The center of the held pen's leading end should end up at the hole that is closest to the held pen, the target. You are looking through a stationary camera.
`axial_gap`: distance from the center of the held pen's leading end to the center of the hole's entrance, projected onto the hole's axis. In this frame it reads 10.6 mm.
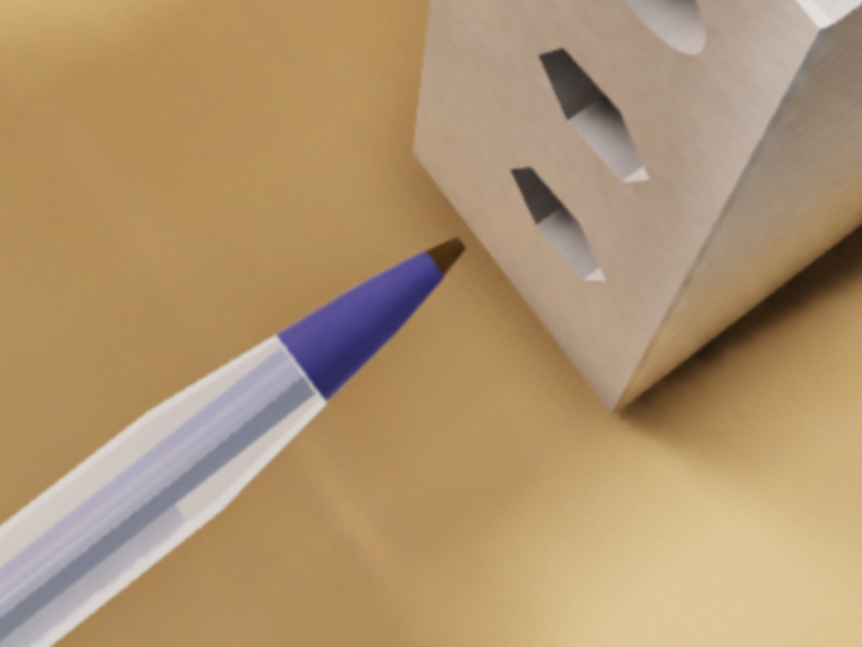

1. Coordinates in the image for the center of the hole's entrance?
x=592, y=116
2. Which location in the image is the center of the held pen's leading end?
x=463, y=241
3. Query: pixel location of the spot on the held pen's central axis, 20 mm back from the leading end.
x=210, y=439
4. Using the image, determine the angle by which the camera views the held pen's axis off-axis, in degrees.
84
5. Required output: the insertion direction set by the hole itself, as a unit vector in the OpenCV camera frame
[0.78, -0.52, 0.33]
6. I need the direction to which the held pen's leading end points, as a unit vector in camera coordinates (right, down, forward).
[0.78, -0.58, 0.25]
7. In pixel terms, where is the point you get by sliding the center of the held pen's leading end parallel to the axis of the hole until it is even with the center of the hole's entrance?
x=592, y=148
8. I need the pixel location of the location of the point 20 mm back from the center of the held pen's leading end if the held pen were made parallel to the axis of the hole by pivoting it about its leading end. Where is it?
x=203, y=428
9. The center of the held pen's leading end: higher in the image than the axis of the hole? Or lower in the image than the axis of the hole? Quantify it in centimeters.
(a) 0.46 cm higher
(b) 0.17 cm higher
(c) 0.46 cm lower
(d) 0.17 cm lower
d
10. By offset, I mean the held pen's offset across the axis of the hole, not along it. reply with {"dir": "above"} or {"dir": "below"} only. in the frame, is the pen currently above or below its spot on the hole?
{"dir": "below"}
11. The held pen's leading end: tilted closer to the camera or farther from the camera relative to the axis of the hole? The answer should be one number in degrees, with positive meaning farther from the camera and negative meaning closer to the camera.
-5
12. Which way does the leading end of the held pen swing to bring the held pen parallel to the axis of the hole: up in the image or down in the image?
down
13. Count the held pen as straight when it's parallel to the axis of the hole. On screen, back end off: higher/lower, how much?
Lower, 2°
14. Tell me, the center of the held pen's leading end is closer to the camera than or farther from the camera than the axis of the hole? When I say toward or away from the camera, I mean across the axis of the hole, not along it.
farther
